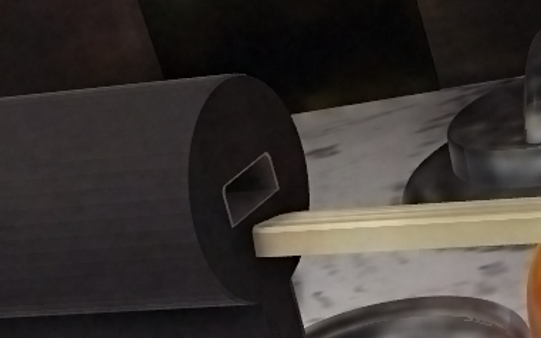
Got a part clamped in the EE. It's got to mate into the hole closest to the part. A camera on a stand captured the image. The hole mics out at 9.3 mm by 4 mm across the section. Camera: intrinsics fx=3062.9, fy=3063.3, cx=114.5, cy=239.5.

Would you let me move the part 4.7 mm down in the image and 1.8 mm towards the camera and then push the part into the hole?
No. That move goes the wrong way. Roll the part 10° counterclockwise, as seen from its rear end. Move the part 4.7 mm up in the image and 1.8 mm towards the camera. Then slide it straight in.

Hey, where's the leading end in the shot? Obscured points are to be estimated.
(269, 234)

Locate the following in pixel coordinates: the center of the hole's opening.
(250, 188)

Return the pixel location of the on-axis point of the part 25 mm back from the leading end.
(491, 222)

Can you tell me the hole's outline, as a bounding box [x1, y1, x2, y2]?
[223, 152, 277, 225]

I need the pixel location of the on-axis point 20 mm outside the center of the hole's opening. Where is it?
(427, 174)

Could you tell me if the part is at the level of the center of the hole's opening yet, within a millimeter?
Yes

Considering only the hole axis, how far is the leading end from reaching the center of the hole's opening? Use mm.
0.7 mm

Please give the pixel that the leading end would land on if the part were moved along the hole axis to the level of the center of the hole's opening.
(263, 234)

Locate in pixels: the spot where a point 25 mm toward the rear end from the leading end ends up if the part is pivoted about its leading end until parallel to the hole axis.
(493, 219)
